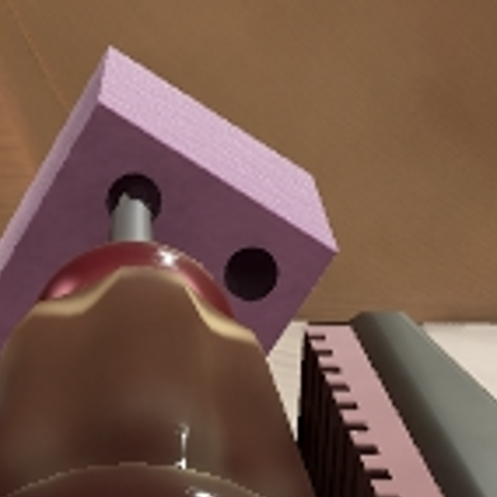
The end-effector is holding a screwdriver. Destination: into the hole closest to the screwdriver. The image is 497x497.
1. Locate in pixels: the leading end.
[131, 211]
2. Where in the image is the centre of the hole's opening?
[134, 201]
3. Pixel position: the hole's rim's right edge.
[162, 202]
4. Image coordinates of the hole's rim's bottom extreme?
[133, 230]
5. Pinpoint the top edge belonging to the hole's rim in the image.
[134, 173]
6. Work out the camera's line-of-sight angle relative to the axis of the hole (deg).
13°
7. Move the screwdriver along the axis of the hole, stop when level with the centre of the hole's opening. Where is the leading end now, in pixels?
[132, 189]
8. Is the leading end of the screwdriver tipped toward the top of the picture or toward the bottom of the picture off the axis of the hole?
Down
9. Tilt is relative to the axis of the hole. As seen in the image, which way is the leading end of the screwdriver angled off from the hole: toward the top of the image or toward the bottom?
bottom
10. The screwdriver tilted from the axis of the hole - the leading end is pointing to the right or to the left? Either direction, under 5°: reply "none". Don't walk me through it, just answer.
none
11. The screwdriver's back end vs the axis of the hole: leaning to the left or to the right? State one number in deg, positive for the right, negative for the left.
1
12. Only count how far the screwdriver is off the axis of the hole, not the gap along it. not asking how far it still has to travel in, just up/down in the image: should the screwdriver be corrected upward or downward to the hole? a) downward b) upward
a
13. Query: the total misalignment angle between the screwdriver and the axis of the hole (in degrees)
6°
